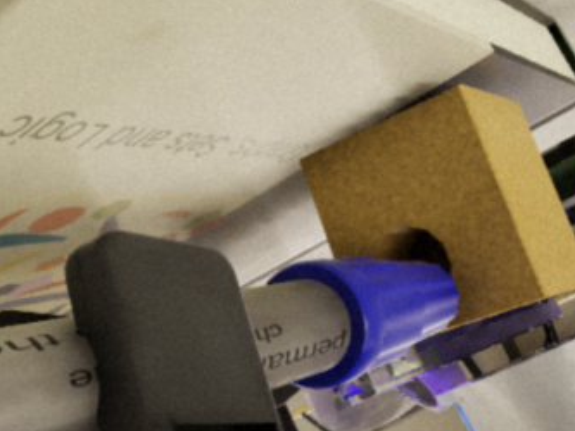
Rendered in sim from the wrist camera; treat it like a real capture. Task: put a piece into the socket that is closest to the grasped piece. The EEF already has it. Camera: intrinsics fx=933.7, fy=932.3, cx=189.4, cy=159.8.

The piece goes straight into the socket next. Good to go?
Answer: No. Move the piece 5.8 mm up in the image and 2.9 mm away from the camera. Then guide it straight in.
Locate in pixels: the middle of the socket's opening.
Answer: (409, 268)
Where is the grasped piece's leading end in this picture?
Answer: (428, 295)
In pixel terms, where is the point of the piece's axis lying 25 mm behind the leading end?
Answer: (375, 308)
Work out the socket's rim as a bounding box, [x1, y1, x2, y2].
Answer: [370, 226, 451, 311]
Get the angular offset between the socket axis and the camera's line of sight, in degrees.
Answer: 22
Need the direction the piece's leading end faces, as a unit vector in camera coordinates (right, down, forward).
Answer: [0.57, 0.03, 0.82]
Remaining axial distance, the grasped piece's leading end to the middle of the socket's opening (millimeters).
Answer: 1.0 mm
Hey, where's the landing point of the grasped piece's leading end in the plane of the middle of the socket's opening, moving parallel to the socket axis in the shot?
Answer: (429, 295)
